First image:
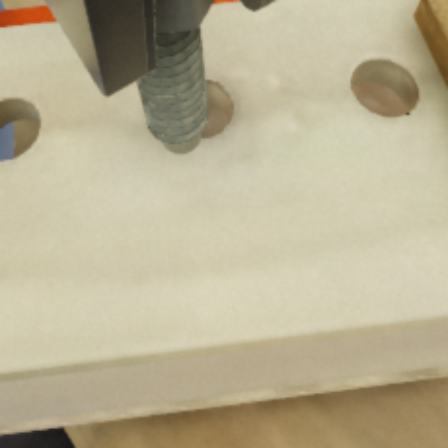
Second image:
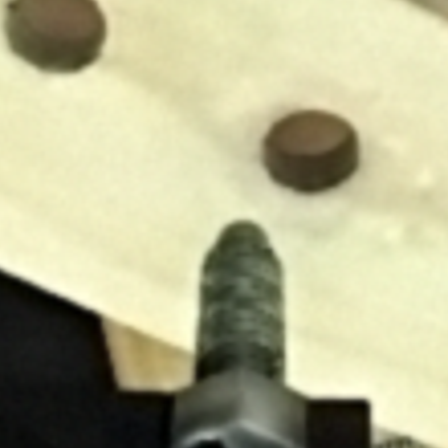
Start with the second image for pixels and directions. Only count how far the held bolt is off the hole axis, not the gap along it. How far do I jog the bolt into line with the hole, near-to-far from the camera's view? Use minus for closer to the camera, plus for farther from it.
-7 mm
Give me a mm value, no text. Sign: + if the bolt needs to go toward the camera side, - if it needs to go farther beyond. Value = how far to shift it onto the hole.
7
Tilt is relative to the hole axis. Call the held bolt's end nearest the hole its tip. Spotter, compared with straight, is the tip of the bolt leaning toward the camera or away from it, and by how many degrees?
Away from the camera, 4.6°
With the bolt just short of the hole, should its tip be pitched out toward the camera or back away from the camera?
Out toward the camera
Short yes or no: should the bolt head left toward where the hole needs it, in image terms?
No
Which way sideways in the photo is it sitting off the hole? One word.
left
